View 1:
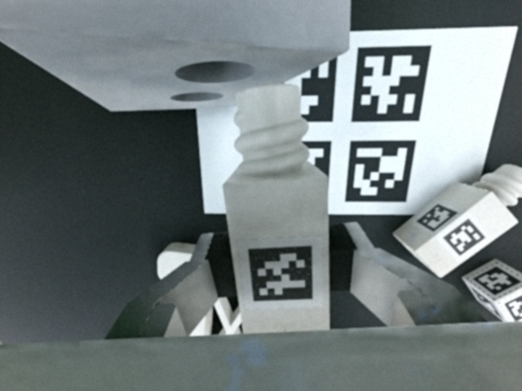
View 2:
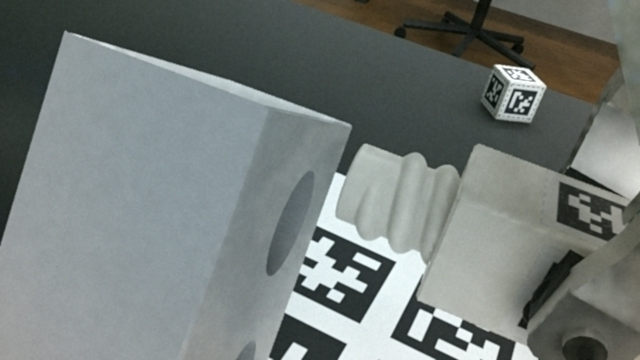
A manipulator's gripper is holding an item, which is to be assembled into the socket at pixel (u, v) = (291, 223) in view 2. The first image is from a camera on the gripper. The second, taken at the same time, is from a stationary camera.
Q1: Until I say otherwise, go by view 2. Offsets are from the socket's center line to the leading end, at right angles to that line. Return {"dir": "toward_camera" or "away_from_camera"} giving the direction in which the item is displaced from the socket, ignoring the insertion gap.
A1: {"dir": "away_from_camera"}
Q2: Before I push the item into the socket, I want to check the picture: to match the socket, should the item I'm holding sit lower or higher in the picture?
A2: lower
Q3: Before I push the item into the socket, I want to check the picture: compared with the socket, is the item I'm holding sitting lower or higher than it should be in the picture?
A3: higher
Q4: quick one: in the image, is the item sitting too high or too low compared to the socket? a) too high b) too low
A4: a
